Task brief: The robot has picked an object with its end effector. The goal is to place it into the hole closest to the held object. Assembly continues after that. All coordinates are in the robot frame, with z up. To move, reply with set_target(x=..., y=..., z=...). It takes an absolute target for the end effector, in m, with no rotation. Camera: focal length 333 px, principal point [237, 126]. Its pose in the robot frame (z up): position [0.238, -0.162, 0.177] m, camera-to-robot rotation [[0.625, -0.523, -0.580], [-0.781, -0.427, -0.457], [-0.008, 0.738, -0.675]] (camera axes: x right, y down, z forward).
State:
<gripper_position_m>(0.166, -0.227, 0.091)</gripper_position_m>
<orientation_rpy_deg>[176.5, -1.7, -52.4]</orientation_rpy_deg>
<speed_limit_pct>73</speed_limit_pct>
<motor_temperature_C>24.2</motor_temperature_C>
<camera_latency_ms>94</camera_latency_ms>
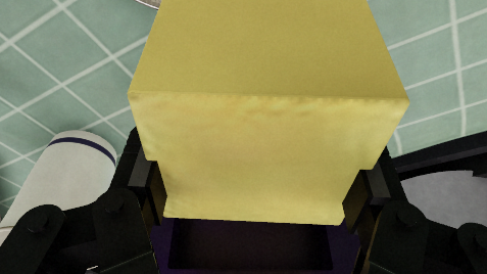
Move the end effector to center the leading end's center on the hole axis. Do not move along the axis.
set_target(x=0.166, y=-0.226, z=0.100)
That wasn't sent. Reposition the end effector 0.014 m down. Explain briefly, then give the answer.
Now at (0.166, -0.227, 0.091)
Move by (0.000, 0.000, -0.014)
x: 0.166 + 0.000 = 0.166
y: -0.227 + 0.000 = -0.227
z: 0.091 - 0.014 = 0.077
Answer: set_target(x=0.166, y=-0.227, z=0.077)
